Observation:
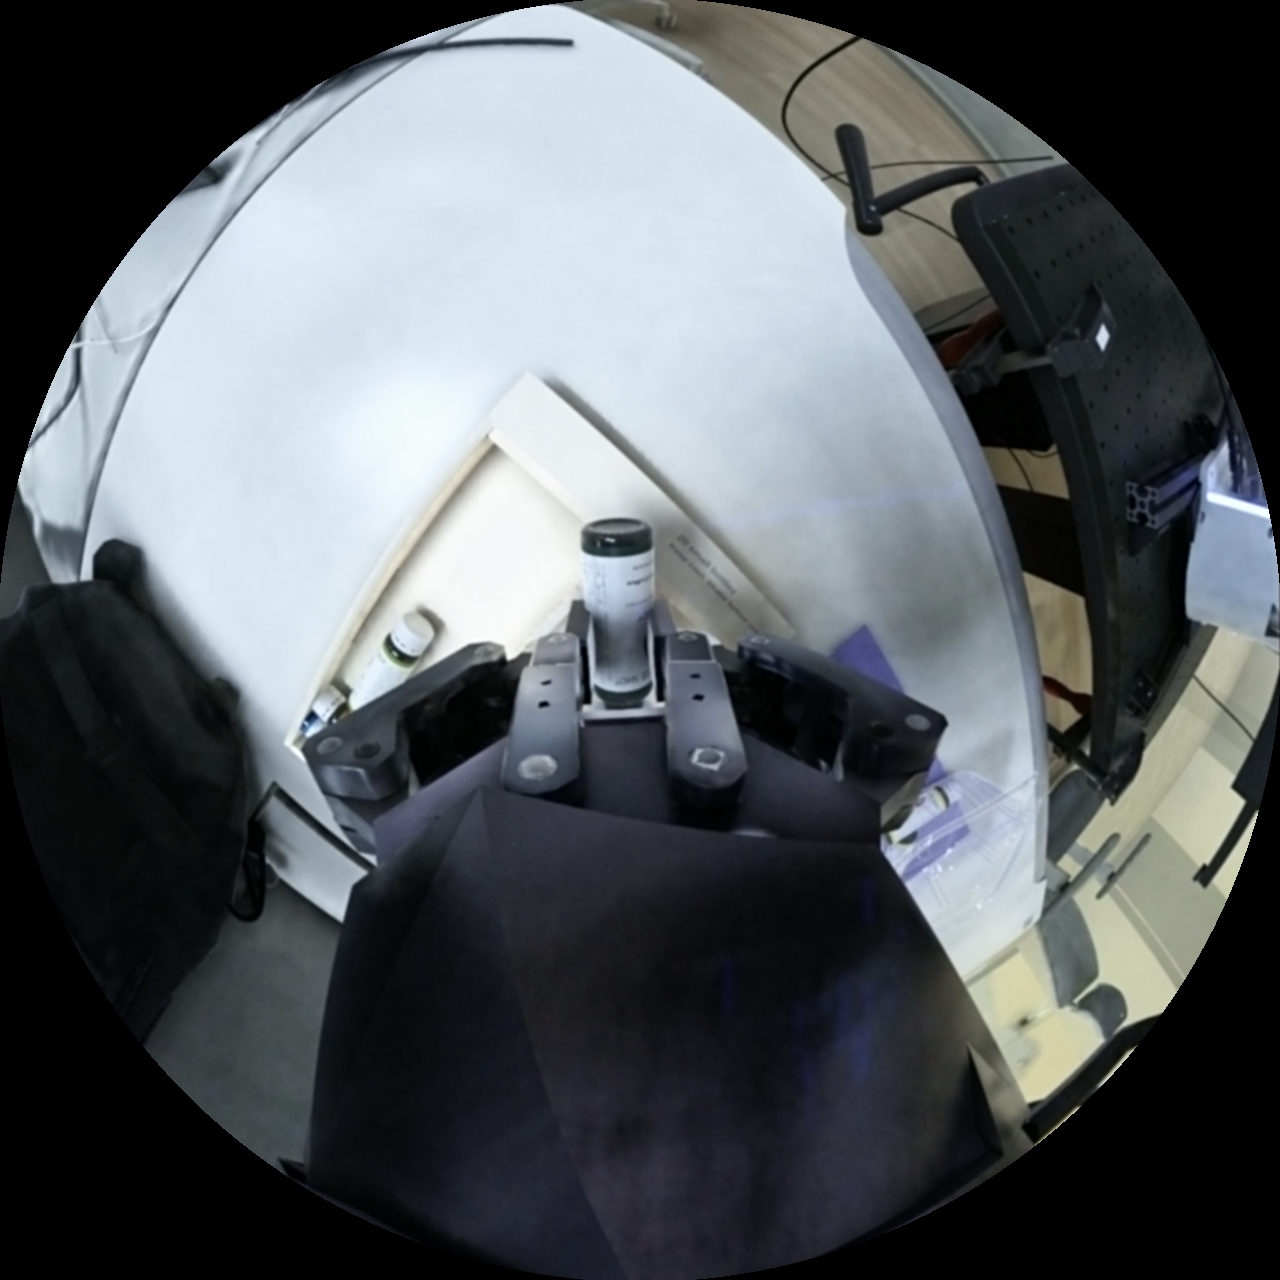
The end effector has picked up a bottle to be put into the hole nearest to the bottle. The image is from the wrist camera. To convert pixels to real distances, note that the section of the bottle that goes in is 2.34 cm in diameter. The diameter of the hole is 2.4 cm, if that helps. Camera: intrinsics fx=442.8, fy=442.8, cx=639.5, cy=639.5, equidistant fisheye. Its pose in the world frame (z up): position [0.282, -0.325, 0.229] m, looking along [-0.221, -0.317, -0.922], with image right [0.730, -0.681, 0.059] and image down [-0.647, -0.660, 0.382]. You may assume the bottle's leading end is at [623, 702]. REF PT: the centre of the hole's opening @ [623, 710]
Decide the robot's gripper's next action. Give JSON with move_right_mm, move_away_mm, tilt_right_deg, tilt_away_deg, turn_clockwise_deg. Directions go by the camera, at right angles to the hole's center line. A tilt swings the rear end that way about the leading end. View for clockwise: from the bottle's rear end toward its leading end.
{"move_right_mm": -0.3, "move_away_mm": -1.5, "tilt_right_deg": 0, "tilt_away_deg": 7, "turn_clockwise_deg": 0}
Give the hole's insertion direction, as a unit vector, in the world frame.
[-0.67, -0.74, 0.00]
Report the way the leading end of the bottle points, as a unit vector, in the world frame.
[-0.66, -0.74, -0.12]
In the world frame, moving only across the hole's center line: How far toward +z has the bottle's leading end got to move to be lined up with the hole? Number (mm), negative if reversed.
1.5
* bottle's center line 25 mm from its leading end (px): [621, 647]
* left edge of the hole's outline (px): [592, 711]
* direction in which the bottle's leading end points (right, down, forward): [0.02, 0.87, 0.49]
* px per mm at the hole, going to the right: 2.6
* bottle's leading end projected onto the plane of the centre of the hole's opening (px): [623, 708]
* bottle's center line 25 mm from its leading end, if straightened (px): [621, 643]
